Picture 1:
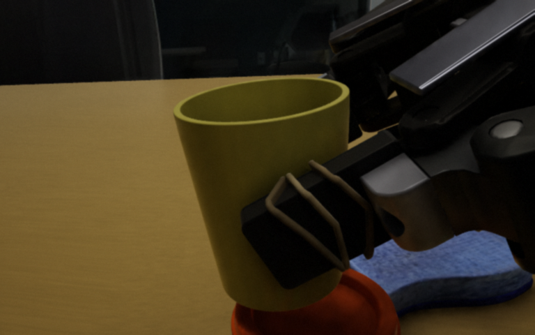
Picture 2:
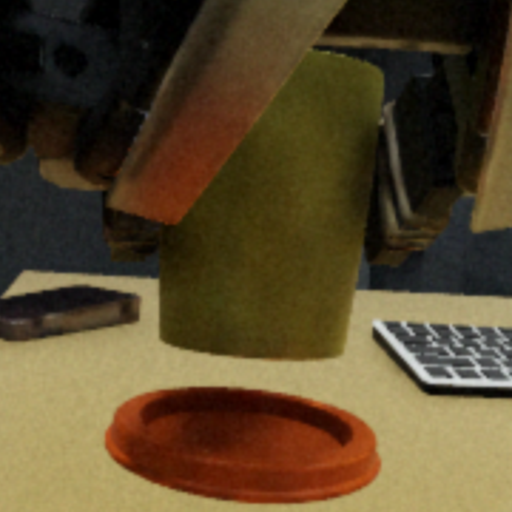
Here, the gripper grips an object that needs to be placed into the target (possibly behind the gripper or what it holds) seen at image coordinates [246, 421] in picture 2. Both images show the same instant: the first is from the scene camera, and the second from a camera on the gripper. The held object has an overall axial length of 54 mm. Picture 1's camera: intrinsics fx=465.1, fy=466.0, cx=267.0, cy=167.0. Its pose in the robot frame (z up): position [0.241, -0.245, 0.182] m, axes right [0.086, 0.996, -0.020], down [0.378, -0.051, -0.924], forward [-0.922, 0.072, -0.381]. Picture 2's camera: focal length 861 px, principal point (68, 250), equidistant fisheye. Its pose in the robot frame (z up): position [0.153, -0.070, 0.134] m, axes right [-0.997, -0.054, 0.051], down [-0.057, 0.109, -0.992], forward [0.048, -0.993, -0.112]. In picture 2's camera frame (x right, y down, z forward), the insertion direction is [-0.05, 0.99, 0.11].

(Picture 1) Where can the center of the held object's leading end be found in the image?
(281, 272)
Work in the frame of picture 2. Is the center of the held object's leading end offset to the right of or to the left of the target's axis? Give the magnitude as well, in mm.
left, 0.4 mm
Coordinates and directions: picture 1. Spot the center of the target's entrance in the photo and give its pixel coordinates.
(314, 305)
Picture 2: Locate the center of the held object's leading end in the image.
(251, 347)
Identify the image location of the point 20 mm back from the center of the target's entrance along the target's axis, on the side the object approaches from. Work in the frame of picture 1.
(315, 249)
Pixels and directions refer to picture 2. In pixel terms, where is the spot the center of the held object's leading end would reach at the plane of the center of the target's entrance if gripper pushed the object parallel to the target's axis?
(246, 406)
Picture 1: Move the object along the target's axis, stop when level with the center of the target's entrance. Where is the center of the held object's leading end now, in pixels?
(282, 305)
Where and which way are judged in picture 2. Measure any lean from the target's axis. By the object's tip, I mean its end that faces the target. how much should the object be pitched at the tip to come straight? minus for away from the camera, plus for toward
-5°
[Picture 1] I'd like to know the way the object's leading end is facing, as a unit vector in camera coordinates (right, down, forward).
[0.11, 0.92, 0.37]
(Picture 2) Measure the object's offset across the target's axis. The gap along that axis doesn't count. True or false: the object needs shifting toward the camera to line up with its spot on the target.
True
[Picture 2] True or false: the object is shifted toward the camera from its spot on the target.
False
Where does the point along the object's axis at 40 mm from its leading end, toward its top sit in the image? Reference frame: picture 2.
(266, 141)
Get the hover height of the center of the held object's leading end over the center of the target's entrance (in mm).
11.9 mm
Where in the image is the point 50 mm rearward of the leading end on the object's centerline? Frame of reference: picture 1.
(262, 111)
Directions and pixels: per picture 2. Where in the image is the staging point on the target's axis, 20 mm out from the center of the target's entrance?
(256, 315)
